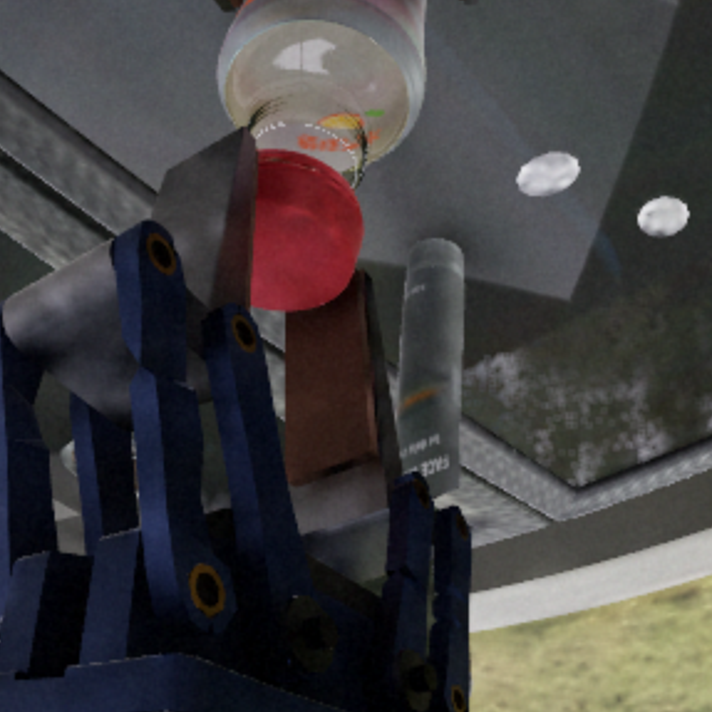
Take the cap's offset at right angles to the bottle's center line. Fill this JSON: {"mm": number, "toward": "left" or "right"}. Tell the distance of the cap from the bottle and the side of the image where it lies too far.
{"mm": 2, "toward": "left"}

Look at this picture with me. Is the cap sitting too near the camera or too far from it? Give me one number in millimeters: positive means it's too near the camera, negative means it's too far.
-3 mm
